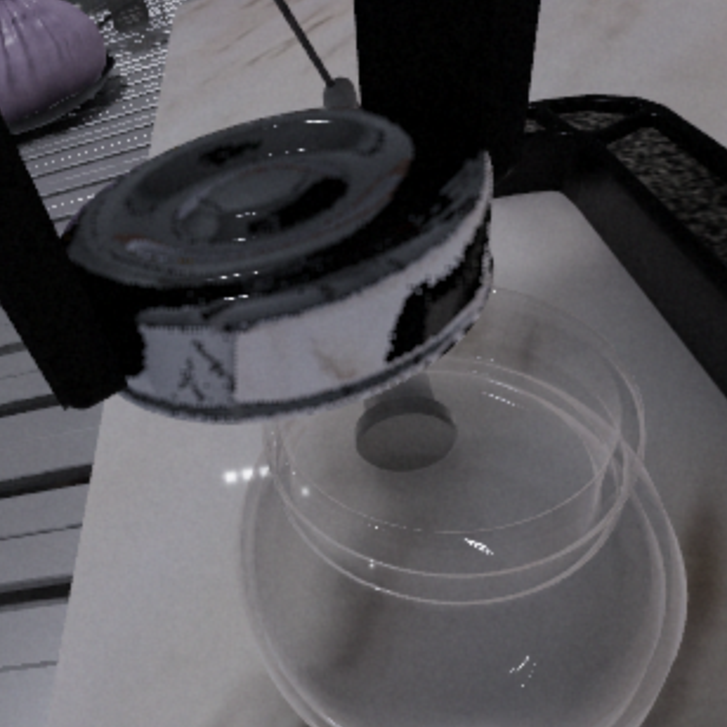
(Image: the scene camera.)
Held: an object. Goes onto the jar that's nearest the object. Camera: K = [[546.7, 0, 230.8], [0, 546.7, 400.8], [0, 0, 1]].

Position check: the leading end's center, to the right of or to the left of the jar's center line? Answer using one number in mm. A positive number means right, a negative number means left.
-18.7
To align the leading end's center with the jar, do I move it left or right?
right
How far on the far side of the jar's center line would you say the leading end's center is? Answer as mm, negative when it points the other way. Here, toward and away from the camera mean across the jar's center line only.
8.3
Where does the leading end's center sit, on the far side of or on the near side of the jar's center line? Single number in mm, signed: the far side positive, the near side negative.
8.3
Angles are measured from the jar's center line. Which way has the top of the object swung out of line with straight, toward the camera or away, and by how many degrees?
Away from the camera, 3.9°
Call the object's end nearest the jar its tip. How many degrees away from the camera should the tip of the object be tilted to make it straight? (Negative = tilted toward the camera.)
3.9°
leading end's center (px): (276, 285)
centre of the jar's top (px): (432, 387)
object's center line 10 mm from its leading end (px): (261, 215)
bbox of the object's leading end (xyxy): [91, 195, 493, 426]
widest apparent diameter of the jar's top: 386 px
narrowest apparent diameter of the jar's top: 265 px
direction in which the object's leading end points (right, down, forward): [0.24, 0.72, 0.65]
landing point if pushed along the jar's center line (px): (294, 363)
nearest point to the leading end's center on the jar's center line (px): (433, 300)
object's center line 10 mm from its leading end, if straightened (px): (260, 218)
